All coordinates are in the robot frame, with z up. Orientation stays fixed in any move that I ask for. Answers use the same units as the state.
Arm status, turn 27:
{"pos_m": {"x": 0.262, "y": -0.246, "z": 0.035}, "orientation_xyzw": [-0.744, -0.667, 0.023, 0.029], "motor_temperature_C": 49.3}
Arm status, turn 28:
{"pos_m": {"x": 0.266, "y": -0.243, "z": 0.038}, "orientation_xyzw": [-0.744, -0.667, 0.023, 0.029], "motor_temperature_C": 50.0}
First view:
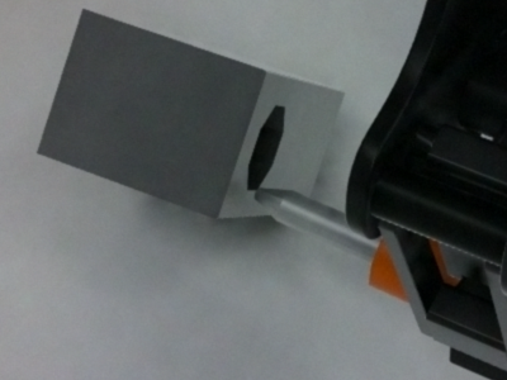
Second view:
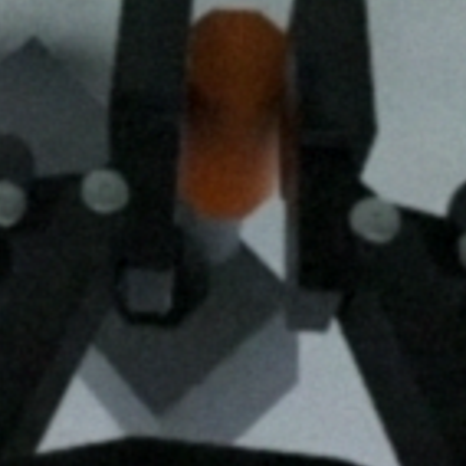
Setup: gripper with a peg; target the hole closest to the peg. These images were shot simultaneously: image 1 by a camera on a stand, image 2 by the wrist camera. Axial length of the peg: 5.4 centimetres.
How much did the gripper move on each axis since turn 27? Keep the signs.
{"x": 0.004, "y": 0.003, "z": 0.003}
